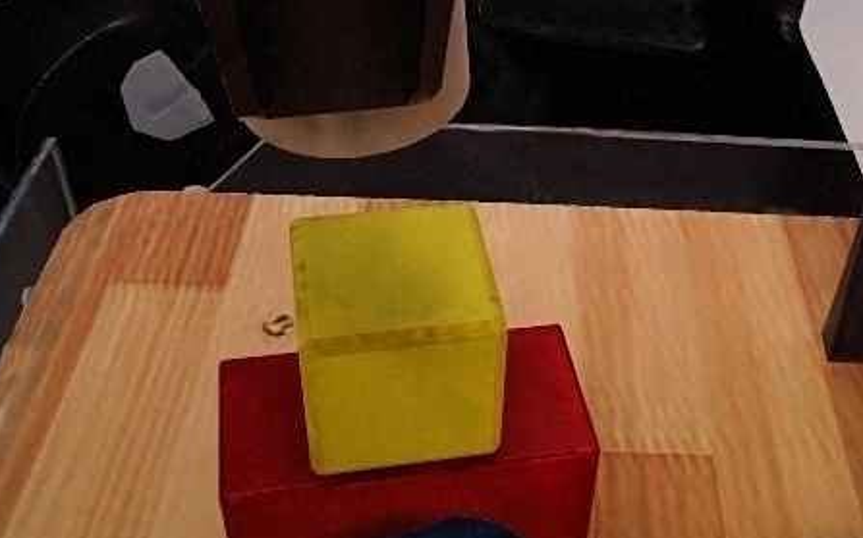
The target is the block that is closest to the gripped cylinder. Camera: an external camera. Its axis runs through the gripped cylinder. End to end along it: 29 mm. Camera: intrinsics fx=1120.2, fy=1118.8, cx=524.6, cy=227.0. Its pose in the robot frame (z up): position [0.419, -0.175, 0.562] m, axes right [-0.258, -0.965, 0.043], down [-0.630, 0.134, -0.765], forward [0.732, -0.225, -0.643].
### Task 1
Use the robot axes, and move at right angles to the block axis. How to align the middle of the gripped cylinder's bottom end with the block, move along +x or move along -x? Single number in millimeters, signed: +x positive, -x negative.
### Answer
1.9
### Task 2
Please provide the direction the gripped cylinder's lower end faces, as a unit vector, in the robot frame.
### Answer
[-0.01, -0.07, -1.00]
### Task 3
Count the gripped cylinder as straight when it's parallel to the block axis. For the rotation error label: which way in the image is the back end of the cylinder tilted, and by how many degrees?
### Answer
Left, 4°
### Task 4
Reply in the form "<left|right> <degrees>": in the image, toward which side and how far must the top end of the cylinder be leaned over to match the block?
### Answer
right 4
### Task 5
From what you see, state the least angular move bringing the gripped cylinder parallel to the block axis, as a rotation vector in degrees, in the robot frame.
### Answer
[4, -1, 0]
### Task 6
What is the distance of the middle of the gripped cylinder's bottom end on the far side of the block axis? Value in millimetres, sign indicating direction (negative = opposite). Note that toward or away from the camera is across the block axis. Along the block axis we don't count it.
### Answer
-2.4
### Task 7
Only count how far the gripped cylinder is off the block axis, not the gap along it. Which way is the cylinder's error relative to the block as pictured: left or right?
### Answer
Left
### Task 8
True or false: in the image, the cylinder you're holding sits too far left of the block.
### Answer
True
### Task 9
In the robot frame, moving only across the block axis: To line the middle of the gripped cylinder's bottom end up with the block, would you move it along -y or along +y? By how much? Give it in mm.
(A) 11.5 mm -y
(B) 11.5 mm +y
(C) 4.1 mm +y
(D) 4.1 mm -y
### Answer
D
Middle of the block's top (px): (393, 265)
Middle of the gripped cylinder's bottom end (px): (355, 91)
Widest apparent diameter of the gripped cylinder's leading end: 231 px
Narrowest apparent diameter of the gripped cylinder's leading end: 126 px
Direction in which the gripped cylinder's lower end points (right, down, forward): [0.03, 0.76, 0.65]
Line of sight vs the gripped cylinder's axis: 57°
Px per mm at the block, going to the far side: 4.5
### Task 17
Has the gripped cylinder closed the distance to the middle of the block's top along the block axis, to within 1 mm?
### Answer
No
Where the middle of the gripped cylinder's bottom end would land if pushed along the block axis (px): (367, 278)
